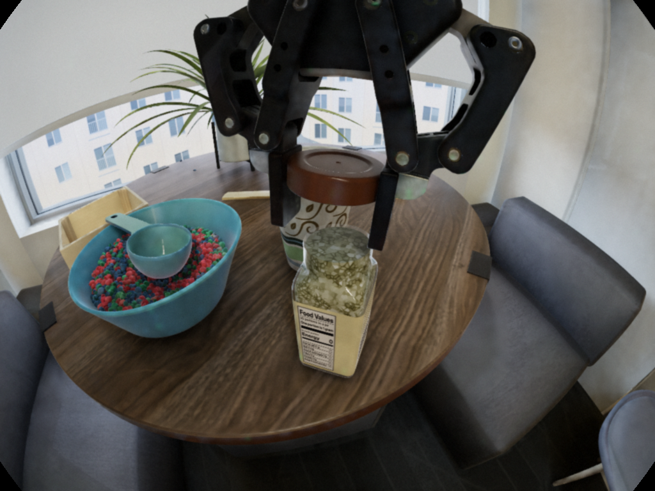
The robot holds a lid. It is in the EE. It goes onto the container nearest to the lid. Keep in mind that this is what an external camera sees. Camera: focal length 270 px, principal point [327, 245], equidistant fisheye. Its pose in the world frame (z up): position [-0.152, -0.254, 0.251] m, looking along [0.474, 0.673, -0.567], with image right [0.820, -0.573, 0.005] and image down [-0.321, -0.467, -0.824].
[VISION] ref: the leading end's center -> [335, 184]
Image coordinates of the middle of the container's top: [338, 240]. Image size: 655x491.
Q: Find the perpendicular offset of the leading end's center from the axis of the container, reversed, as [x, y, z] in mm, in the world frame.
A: [1.7, -1.2, 0.0]
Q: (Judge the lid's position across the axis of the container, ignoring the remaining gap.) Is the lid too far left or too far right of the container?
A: left
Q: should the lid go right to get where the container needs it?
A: yes
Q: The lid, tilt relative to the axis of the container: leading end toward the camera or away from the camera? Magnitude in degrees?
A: Away, 1 deg
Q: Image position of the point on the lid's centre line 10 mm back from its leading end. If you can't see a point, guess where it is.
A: [338, 164]
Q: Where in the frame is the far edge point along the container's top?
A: [338, 223]
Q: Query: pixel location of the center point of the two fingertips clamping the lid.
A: [330, 231]
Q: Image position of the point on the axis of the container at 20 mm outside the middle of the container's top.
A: [339, 206]
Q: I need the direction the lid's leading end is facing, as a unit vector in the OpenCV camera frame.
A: [-0.09, 0.81, 0.58]
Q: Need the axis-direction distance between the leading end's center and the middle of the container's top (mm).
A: 31 mm
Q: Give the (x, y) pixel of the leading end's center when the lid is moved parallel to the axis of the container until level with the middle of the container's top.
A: [334, 240]
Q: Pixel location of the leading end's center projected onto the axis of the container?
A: [340, 184]
